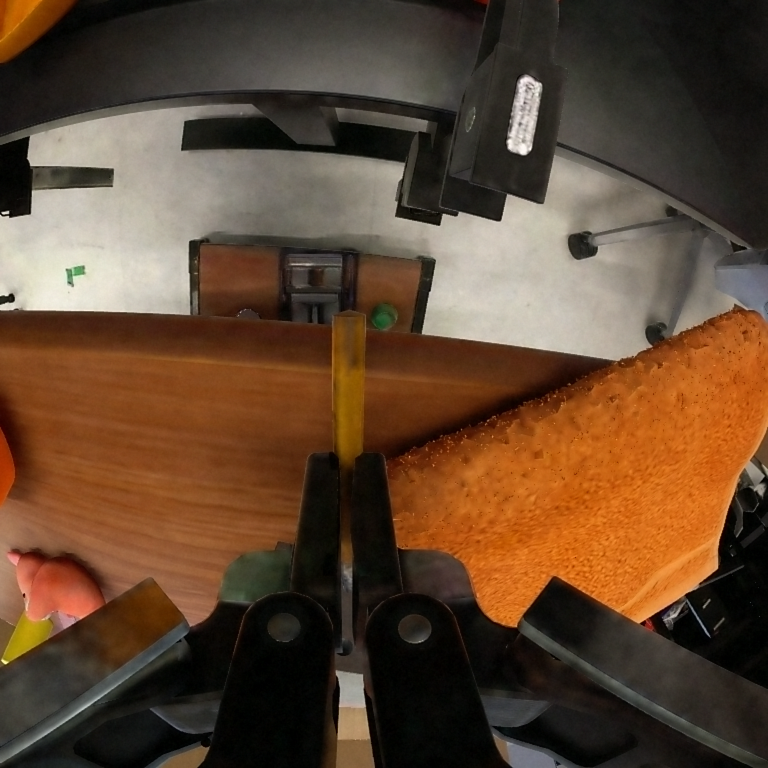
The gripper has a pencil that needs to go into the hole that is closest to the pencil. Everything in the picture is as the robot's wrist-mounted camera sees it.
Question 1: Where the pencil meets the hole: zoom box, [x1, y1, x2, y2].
[240, 490, 470, 720]
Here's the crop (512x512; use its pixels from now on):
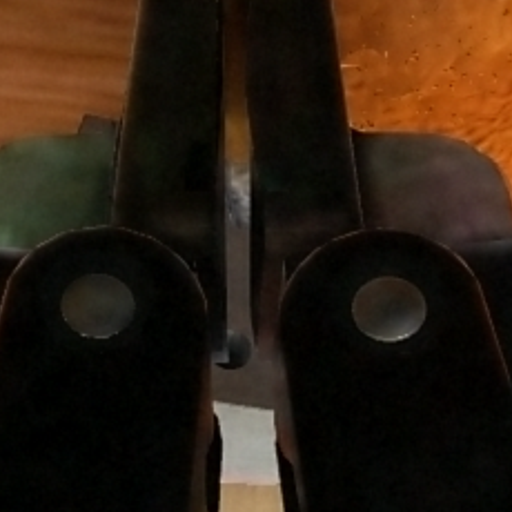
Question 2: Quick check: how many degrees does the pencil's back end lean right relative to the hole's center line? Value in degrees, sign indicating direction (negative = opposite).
-5
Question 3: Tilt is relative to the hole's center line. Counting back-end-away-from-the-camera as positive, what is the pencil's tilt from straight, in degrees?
9 degrees
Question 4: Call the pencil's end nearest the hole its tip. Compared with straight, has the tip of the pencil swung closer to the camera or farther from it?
closer
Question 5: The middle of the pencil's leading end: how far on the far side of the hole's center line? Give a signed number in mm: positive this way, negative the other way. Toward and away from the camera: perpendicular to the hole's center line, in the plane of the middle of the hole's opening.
3.5
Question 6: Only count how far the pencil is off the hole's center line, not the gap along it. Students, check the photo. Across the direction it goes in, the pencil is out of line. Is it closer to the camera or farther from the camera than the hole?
Farther
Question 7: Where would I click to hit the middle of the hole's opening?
x=229, y=349
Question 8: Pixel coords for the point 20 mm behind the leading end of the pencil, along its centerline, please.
x=241, y=98
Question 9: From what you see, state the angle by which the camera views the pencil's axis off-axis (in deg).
42
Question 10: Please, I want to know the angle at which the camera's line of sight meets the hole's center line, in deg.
24
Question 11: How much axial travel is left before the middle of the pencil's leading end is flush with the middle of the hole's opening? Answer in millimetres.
33.2 mm
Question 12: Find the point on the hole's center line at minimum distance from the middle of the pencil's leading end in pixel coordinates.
x=242, y=243
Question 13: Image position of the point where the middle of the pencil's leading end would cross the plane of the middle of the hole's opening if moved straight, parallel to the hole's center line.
x=230, y=329
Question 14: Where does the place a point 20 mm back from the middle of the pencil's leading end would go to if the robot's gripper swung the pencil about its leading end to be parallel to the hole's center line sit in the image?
x=256, y=120
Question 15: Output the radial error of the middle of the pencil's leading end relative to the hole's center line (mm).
3.5
